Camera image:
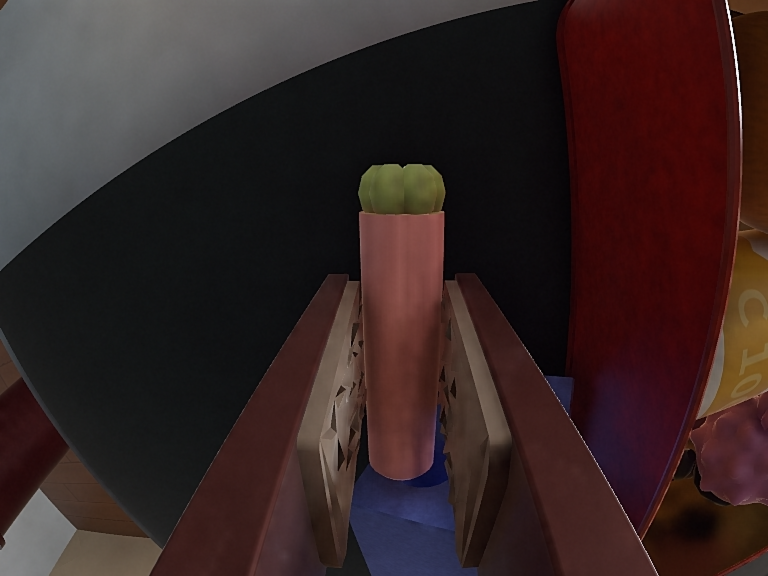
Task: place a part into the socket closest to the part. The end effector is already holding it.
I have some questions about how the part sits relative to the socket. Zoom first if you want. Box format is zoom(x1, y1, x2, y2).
zoom(250, 230, 570, 550)
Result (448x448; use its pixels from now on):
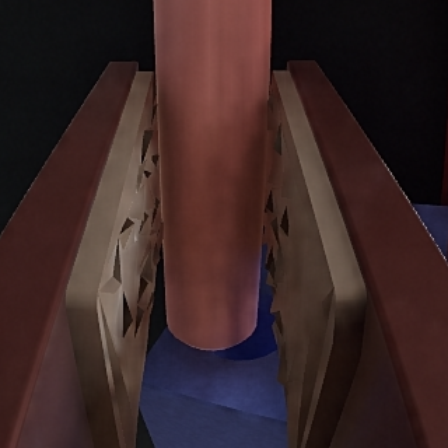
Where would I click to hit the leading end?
(211, 327)
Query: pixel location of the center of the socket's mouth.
(245, 324)
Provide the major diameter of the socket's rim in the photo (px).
96
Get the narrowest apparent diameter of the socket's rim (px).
67
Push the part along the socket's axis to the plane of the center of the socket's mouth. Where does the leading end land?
(214, 339)
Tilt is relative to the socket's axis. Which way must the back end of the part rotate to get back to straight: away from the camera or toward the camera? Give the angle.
Toward the camera, 6.0°
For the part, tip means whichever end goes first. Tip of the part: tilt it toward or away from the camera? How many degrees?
Away, 6.0°
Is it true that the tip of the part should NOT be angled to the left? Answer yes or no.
yes
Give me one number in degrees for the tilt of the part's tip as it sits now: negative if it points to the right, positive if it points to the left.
+8.3°
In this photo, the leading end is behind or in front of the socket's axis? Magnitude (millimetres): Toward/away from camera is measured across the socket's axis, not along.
2.0 mm in front
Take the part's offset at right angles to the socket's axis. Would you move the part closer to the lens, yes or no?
No
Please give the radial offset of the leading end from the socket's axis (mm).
5.2
